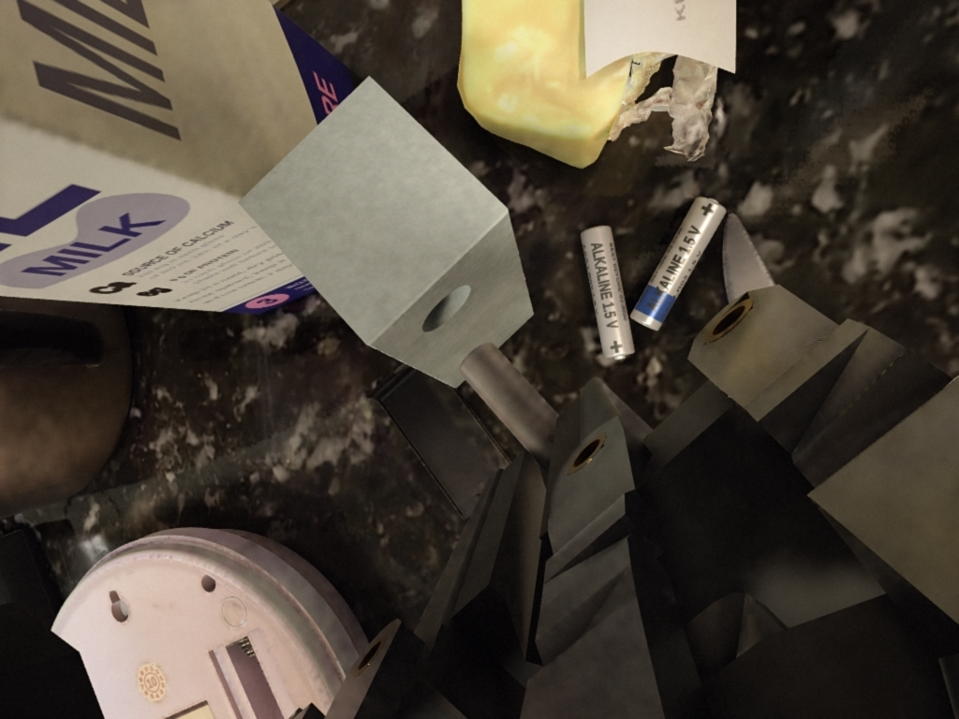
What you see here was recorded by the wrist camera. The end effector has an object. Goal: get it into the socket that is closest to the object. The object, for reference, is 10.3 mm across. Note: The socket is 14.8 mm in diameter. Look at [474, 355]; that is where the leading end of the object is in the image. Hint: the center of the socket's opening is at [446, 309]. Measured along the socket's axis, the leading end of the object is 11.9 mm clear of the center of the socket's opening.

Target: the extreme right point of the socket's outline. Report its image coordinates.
[470, 286]

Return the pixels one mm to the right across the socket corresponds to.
4.3

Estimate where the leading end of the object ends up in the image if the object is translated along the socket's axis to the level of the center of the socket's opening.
[440, 320]

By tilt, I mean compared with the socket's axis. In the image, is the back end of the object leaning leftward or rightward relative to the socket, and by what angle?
Leftward, 2°

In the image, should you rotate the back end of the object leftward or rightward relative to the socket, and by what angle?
Rightward, 2°

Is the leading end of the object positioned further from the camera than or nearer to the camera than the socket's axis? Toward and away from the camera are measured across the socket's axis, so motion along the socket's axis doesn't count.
Further

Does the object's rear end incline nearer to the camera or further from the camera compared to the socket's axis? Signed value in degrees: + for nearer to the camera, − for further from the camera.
6

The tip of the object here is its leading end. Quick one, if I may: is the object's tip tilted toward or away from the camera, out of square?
Away
